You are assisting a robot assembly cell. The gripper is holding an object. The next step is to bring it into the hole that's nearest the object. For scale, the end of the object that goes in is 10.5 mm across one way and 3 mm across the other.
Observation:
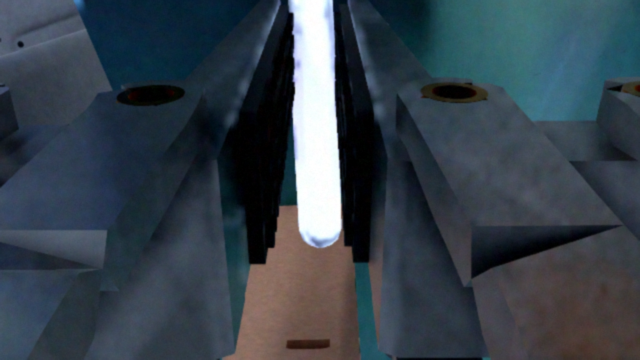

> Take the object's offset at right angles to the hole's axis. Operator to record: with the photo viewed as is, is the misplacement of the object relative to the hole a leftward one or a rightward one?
Rightward

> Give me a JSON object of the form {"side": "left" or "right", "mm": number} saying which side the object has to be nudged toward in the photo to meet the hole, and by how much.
{"side": "left", "mm": 4.7}

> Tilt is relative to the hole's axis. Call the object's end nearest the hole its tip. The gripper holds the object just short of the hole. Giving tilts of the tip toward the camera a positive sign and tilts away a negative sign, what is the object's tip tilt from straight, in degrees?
+9°

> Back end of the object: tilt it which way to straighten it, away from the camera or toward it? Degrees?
Toward the camera, 9°

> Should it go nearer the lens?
Yes

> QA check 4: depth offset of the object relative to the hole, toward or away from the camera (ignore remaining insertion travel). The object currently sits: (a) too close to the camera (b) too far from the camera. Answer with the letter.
b

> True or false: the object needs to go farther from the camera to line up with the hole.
False
